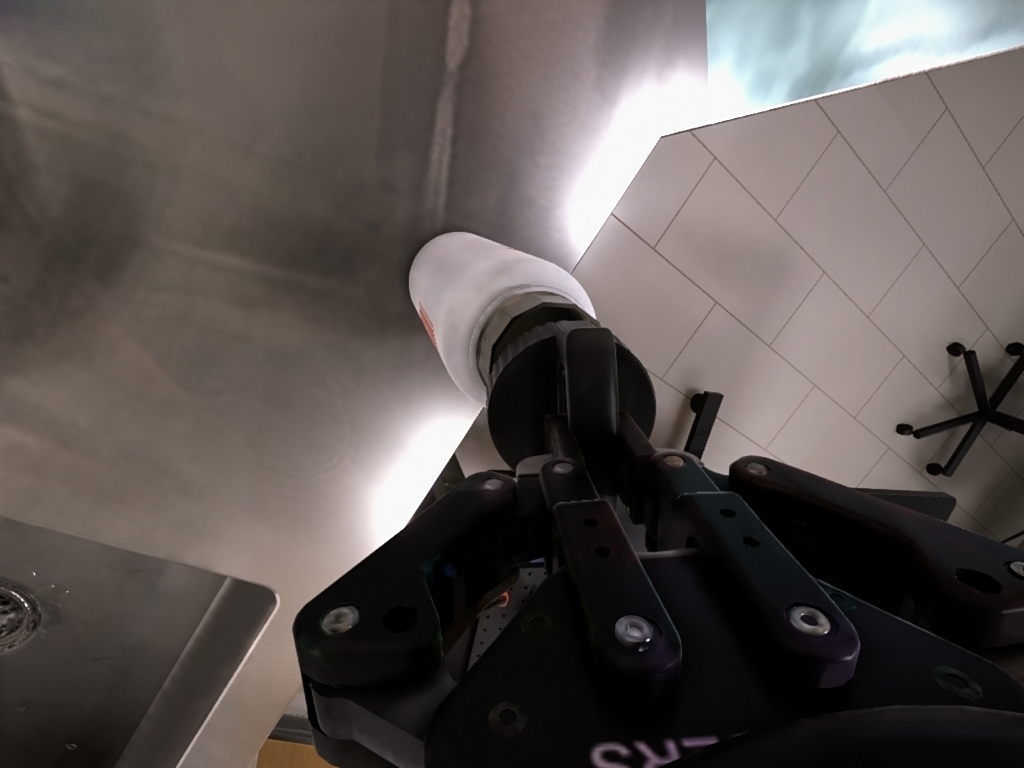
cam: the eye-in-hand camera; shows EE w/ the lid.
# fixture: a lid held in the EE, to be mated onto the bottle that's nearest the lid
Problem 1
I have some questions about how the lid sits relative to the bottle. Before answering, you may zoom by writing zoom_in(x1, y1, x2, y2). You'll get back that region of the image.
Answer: zoom_in(440, 230, 780, 570)
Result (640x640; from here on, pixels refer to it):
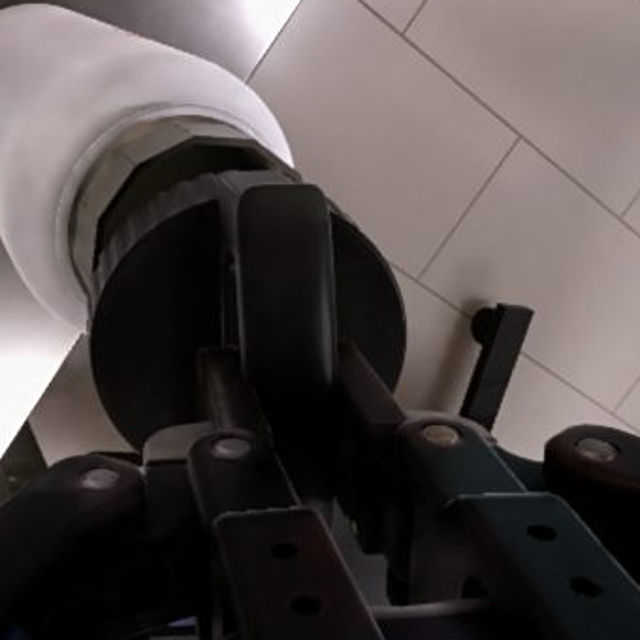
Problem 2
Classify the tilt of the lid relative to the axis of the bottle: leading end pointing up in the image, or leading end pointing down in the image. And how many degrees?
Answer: 3° down
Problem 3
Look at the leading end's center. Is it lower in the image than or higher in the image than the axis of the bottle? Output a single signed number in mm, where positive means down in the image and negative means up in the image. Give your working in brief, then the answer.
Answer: Leading end at [234, 315], bottle at [207, 255]
Gap along the axis ≈ 25.7 mm
Pushed straight on, it lands at [196, 278]
Its miss has a component of 21.9 px down in the image
Scale that way ≈ 3.64 px/mm
Offset = 21.9 / 3.64 = 6.0 mm
Answer: 6.0
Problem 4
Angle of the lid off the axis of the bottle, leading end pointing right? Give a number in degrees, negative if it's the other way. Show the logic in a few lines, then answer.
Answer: Leading end at [234, 315]
50 mm back along its center line: [276, 410]
If it were straight, that would be at [336, 417]
The difference has a component of 59.0 px left
At about 5.01 px/mm, that's 59.0 / 5.01 = 11.8 mm
Its back end leans asin(11.8 / 50) = 14° that way, so its leading end points right
Answer: 14
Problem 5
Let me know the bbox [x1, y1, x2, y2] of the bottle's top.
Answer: [91, 135, 315, 363]
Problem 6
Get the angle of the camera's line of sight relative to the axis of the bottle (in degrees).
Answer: 28
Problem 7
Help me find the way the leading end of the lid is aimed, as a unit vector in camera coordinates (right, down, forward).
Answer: [-0.05, -0.32, 0.95]
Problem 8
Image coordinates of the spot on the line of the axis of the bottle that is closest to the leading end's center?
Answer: [247, 290]
